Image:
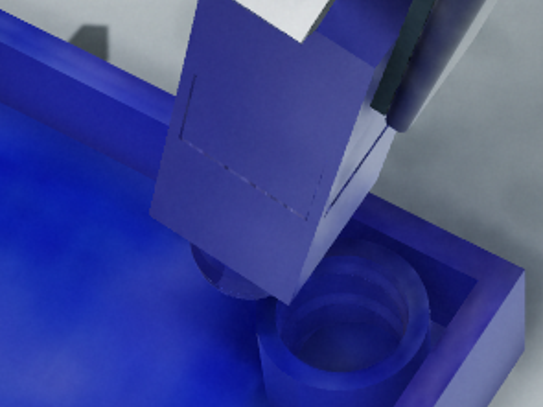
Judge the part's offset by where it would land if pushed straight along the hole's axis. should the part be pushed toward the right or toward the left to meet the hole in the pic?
toward the right
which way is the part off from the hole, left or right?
left
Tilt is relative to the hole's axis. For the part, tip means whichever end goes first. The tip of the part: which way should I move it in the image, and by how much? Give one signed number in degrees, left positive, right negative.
-10°
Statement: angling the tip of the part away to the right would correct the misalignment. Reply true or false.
true
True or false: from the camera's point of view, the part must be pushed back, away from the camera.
False
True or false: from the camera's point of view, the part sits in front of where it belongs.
False
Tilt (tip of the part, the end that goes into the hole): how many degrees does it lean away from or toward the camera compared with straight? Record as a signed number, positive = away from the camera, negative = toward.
10°
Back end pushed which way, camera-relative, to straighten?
Away from the camera.
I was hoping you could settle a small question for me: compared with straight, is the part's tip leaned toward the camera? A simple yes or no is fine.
No
